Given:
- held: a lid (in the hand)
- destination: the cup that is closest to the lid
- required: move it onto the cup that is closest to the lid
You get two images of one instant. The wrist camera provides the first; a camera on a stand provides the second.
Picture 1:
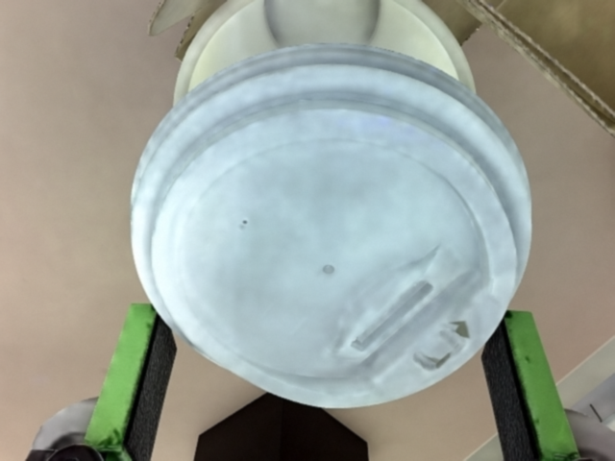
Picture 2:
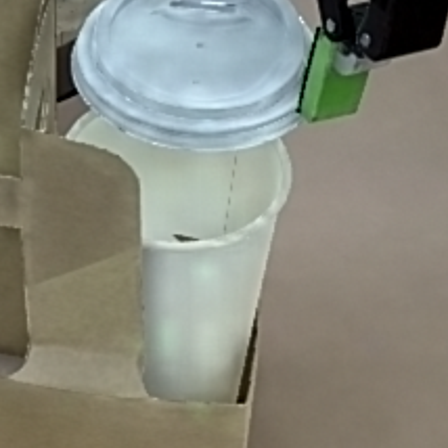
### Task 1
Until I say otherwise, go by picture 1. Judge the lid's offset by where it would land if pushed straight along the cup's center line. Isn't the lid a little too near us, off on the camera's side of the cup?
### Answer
No
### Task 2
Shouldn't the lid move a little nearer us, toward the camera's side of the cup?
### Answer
Yes
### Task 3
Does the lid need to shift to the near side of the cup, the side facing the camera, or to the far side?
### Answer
near
